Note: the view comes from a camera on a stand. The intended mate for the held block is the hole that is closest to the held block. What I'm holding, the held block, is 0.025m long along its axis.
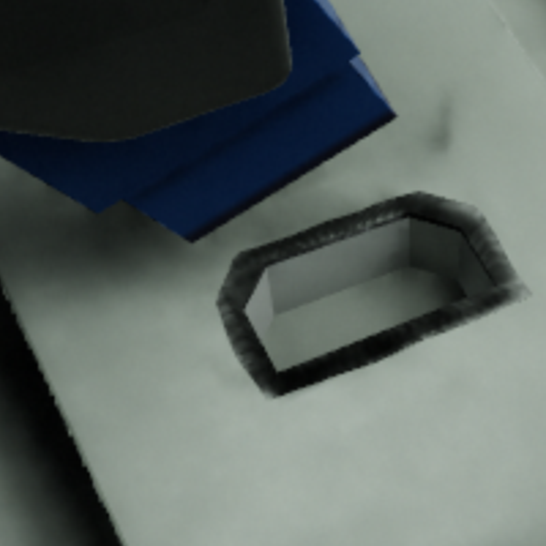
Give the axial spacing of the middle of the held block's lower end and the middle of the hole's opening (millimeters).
10.6
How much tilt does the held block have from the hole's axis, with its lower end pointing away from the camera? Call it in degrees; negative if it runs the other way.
10.2
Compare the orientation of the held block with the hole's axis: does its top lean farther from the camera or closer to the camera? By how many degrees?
10.2 deg closer
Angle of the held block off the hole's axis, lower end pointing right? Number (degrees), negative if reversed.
23.3
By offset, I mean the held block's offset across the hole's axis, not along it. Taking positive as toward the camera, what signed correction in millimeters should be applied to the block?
+7.2 mm
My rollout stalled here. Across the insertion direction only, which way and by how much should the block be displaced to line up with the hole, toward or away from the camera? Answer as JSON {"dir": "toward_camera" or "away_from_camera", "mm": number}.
{"dir": "toward_camera", "mm": 7.2}
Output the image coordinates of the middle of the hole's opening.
[365, 281]
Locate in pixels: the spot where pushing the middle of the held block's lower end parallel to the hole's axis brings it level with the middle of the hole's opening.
[281, 215]
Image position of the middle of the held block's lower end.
[270, 136]
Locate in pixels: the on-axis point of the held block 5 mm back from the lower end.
[237, 107]
